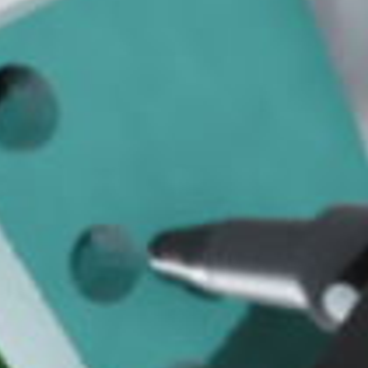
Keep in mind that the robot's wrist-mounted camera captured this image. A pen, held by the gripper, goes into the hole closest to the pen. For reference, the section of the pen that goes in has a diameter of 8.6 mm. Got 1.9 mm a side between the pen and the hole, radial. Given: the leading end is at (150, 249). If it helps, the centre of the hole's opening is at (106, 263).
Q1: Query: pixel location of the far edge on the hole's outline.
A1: (141, 265)
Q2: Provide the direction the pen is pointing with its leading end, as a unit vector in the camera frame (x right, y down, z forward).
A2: [-0.79, -0.06, 0.61]
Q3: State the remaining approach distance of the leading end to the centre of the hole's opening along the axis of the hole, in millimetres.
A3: 10 mm
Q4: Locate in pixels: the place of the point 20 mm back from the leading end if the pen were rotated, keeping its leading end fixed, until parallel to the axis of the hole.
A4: (240, 252)
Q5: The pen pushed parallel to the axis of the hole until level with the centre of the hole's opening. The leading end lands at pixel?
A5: (109, 248)
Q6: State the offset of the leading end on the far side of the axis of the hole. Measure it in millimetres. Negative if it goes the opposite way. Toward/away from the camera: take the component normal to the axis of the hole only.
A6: 0
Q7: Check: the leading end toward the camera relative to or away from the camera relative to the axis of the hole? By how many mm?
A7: 0 mm
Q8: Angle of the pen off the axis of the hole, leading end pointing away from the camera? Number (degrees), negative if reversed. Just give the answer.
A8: -4
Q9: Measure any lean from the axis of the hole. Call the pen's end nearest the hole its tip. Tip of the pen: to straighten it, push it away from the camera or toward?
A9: Away
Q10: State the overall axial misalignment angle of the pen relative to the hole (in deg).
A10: 4
